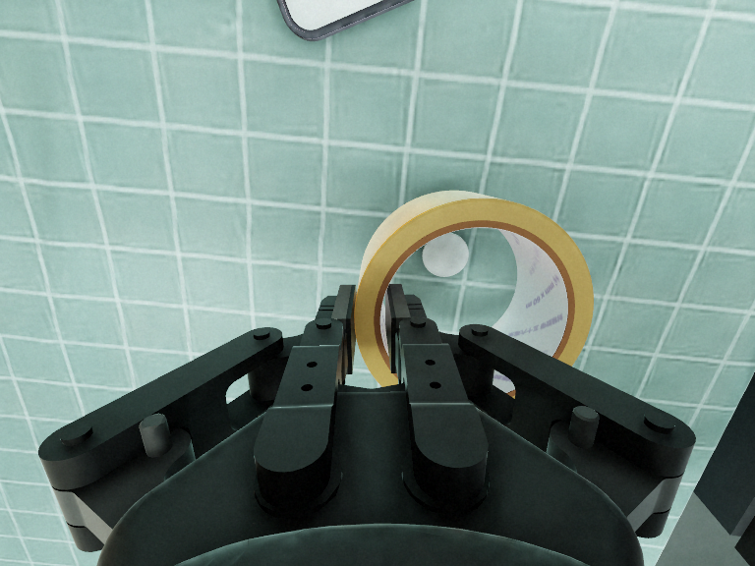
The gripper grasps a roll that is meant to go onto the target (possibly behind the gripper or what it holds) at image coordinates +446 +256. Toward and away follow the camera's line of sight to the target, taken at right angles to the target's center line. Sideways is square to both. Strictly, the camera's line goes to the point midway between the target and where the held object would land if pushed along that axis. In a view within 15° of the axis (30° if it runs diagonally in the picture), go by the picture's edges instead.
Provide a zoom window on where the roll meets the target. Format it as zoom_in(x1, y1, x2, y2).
zoom_in(310, 150, 570, 410)
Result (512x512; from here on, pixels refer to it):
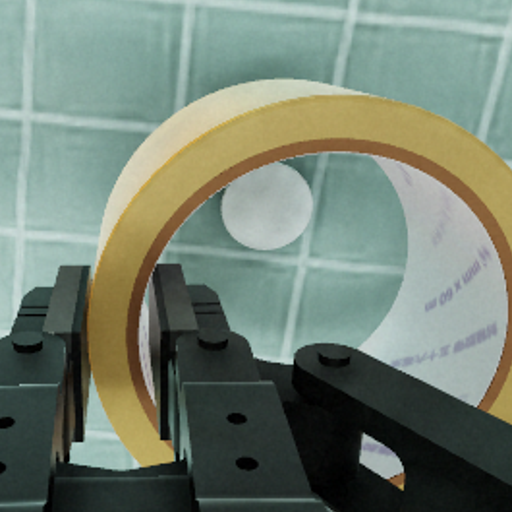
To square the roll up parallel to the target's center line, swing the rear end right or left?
left
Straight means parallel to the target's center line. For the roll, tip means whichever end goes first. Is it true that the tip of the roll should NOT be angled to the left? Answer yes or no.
yes
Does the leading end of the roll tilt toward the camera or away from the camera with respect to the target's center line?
away
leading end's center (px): (272, 258)
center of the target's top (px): (268, 209)
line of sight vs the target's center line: 20°
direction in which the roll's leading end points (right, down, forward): [0.00, -0.29, 0.96]
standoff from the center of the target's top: 34.2 mm
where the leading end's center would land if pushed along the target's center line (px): (256, 217)
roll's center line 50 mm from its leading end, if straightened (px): (307, 348)
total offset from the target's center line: 4.5 mm
